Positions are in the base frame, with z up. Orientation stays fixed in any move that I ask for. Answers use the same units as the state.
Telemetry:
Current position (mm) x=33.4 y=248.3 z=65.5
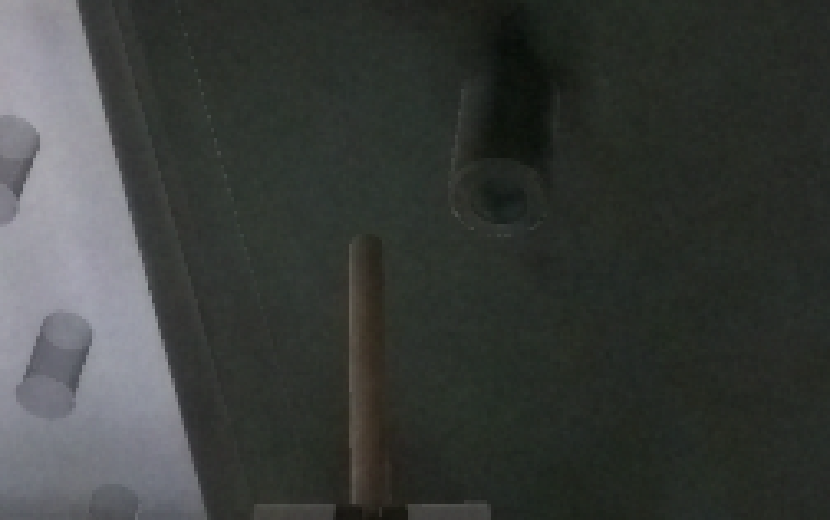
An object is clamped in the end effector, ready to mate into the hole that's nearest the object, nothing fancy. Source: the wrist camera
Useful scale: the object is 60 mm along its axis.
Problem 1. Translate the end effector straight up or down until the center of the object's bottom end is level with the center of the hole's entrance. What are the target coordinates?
x=33.4 y=248.3 z=55.0
